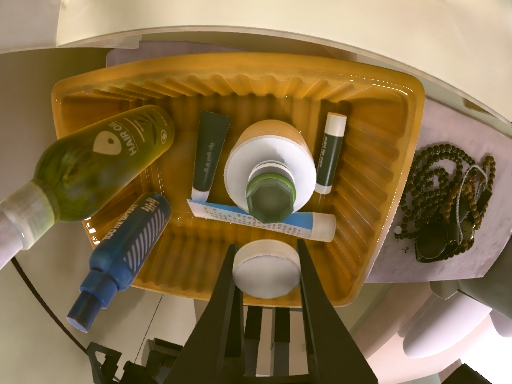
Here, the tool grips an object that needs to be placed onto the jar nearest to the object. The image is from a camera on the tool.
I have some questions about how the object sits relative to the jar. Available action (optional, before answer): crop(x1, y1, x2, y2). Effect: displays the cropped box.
crop(170, 160, 350, 340)
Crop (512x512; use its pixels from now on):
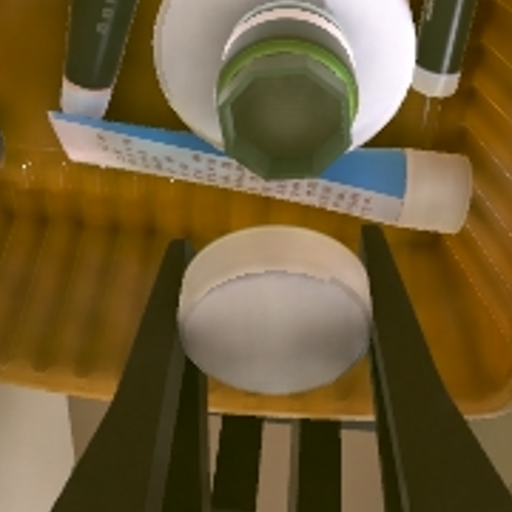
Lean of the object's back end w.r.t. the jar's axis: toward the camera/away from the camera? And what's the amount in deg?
toward, 2 degrees
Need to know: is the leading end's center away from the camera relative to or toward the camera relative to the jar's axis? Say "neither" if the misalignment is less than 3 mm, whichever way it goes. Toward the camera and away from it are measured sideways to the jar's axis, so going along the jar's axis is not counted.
away
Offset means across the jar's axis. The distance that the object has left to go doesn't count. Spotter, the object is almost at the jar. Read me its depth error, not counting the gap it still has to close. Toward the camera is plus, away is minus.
-17 mm
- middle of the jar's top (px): (285,127)
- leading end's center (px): (275,296)
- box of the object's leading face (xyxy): [182, 221, 369, 358]
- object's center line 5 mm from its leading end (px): (275,317)
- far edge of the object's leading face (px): (271,358)
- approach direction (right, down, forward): [0.08, -0.47, 0.88]
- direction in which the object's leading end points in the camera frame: [0.04, -0.43, 0.90]
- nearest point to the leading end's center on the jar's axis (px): (279,221)
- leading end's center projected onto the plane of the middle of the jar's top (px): (282,197)
